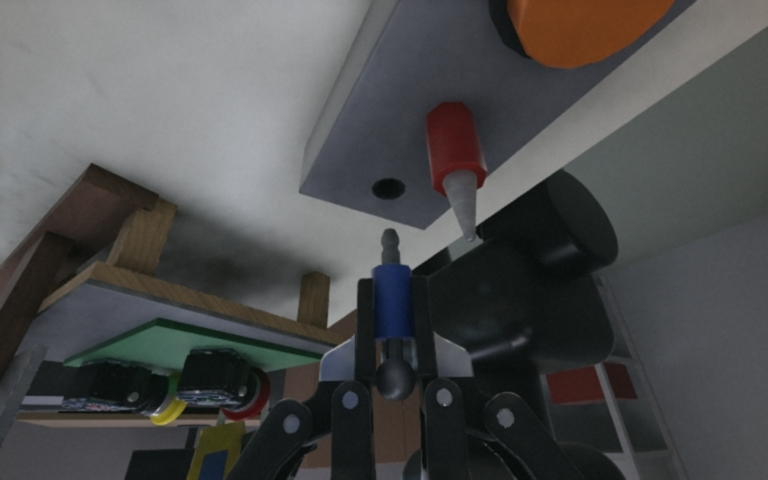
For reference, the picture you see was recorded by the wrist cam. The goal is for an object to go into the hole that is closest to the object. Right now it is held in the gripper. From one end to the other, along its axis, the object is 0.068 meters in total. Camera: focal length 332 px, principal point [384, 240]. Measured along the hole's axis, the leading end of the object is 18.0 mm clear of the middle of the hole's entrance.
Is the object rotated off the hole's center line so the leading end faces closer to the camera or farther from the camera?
Closer

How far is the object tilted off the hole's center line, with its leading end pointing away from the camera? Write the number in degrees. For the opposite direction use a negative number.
-8

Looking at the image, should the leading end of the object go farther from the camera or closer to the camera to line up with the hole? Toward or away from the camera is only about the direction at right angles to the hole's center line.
Closer

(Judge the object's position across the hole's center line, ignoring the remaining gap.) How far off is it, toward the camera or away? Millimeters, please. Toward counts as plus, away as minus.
-5.9 mm

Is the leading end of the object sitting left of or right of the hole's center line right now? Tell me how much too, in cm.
0.03 cm left
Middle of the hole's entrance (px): [388, 189]
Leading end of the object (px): [389, 230]
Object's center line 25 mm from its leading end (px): [391, 286]
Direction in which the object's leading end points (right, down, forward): [-0.03, -0.92, 0.39]
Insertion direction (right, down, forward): [-0.03, -0.86, 0.52]
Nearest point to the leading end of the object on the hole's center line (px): [390, 222]
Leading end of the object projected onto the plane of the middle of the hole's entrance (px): [388, 197]
